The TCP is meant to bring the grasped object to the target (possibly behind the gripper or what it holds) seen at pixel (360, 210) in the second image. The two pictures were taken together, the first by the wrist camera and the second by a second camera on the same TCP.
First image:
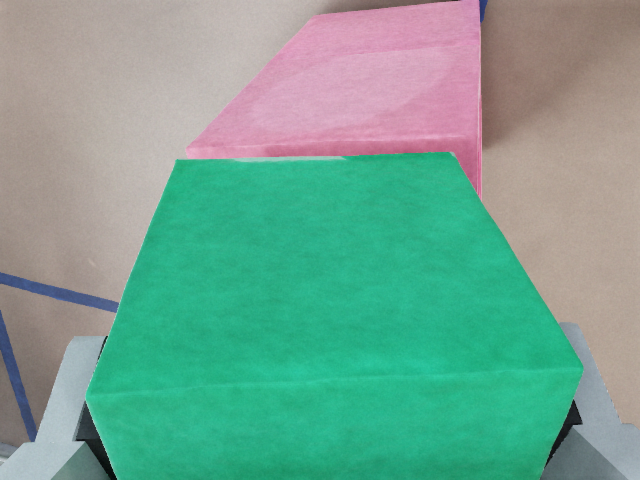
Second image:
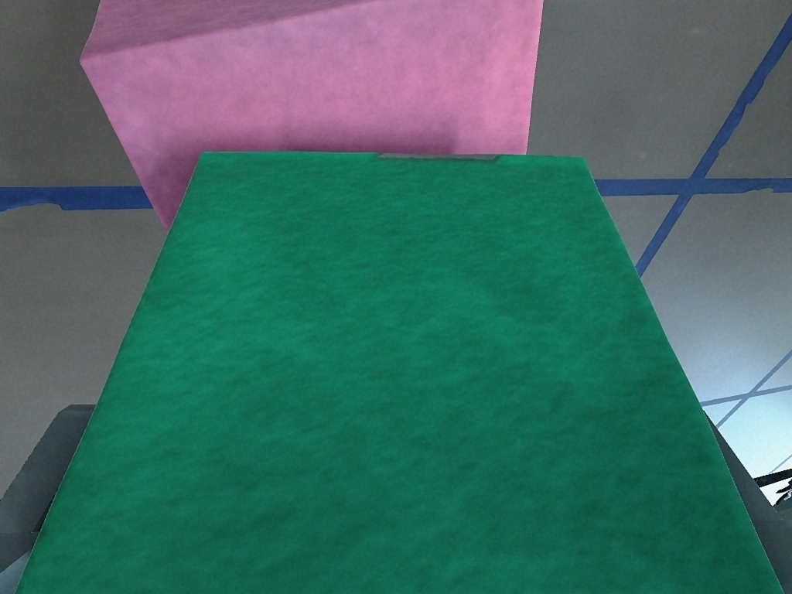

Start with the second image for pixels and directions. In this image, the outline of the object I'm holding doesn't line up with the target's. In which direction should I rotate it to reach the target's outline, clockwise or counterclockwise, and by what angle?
Counterclockwise, 7°.
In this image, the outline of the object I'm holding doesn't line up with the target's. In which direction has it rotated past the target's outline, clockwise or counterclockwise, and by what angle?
Clockwise, 7°.
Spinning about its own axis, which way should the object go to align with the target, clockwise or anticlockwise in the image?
It should go anticlockwise.
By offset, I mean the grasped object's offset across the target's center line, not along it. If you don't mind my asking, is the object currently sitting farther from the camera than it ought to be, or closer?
farther
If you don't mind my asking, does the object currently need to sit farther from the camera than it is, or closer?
closer
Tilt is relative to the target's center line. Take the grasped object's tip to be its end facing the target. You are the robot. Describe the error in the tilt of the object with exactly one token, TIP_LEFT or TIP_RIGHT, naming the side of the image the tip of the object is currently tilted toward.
TIP_RIGHT
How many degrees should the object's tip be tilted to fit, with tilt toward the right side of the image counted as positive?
-14°
